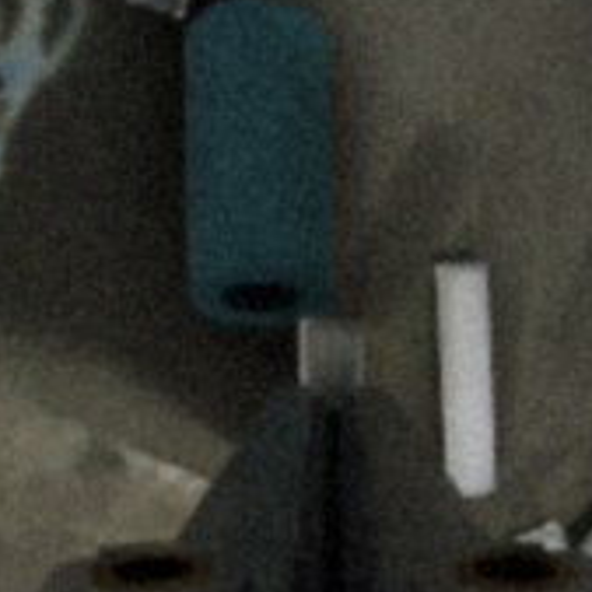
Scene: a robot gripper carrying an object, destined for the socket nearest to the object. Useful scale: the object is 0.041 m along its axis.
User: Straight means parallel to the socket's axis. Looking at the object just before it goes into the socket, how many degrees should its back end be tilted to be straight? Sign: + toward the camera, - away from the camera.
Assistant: +20°
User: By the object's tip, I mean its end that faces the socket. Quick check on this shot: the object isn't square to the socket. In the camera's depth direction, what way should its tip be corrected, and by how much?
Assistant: Away from the camera, 20°
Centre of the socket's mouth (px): (260, 298)
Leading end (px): (330, 317)
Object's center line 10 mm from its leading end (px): (331, 399)
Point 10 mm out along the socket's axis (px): (262, 374)
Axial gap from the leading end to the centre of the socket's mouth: 4 mm
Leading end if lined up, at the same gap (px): (261, 325)
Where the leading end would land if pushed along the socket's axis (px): (330, 290)
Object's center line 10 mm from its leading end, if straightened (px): (332, 395)
